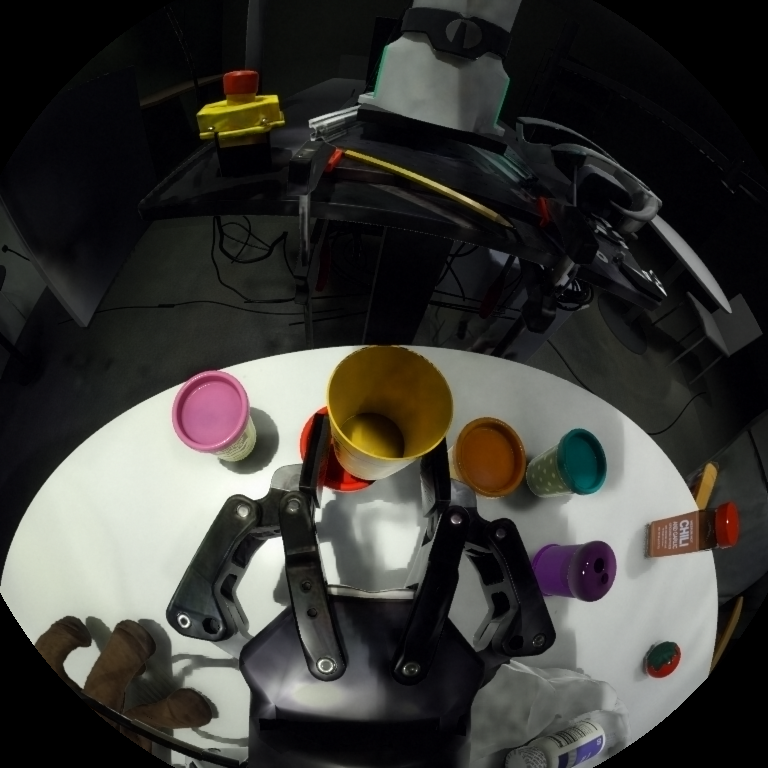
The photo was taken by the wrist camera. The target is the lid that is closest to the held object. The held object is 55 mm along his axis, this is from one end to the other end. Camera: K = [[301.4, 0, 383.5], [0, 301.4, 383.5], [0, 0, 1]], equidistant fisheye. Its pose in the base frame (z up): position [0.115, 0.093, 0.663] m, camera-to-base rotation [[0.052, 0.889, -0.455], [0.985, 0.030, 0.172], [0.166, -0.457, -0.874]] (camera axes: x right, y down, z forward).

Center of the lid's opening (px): (346, 444)
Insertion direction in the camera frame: [-0.17, 0.46, 0.87]
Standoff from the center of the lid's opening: 8.9 mm
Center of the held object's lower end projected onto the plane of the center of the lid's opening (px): (367, 449)
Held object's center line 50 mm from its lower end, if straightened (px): (387, 408)
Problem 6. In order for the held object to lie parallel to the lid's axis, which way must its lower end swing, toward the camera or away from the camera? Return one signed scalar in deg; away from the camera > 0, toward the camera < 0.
+2.7
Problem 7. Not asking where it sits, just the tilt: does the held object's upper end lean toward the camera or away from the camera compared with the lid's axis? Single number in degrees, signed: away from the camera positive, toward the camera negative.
+2.7
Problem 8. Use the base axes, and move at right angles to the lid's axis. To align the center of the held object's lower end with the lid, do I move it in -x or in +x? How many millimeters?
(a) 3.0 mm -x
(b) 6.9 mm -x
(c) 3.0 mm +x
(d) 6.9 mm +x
a
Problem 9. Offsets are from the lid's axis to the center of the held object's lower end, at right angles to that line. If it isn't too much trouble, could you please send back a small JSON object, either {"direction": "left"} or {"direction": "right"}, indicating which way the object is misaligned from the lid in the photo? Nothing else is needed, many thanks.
{"direction": "right"}
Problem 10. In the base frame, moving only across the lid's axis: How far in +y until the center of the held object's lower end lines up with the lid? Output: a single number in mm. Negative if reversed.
-11.5
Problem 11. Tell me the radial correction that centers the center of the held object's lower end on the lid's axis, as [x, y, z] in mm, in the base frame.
[-3.0, -11.5, 0.0]
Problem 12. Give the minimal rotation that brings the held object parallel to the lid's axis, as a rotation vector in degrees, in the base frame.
[1, 2, 0]
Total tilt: 2.8°
